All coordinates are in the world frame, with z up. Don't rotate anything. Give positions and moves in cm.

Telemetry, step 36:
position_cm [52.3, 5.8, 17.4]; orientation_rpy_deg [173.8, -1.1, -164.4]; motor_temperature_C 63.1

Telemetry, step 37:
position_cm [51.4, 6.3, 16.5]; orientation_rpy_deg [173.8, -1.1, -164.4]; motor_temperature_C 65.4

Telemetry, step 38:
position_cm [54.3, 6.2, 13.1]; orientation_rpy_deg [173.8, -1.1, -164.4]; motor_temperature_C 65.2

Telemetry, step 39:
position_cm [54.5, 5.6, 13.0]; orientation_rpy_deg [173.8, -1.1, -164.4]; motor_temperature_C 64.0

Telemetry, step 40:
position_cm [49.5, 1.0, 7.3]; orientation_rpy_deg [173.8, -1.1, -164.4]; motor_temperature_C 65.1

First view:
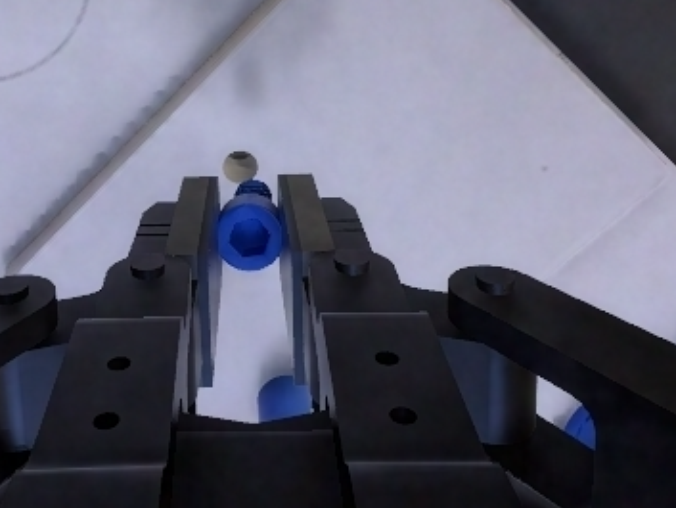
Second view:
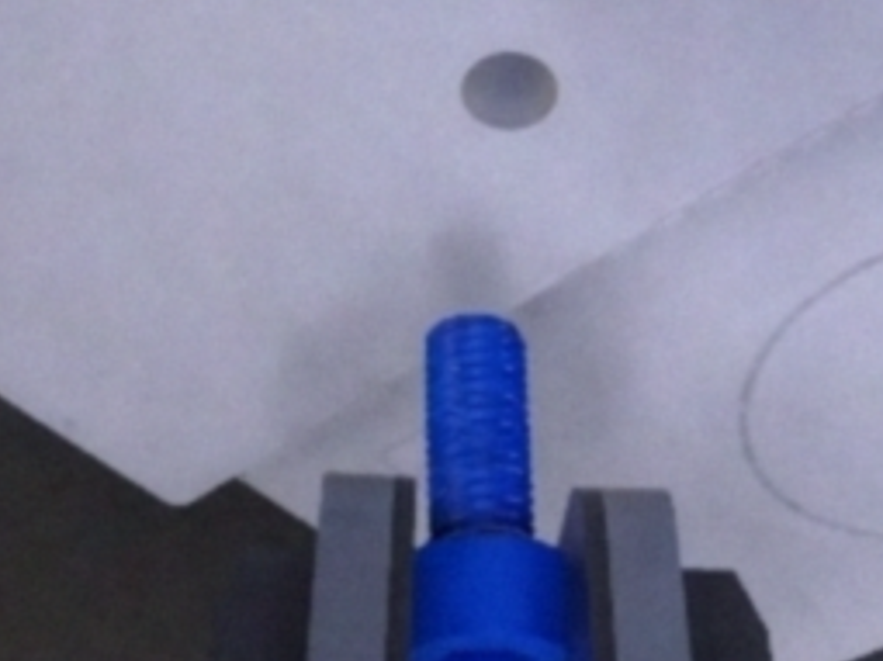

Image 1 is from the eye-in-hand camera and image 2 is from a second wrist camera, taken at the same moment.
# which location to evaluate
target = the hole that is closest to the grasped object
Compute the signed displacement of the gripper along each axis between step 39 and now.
[-5.0, -4.6, -5.7]
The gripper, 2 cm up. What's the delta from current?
[0.0, 0.0, 2.0]
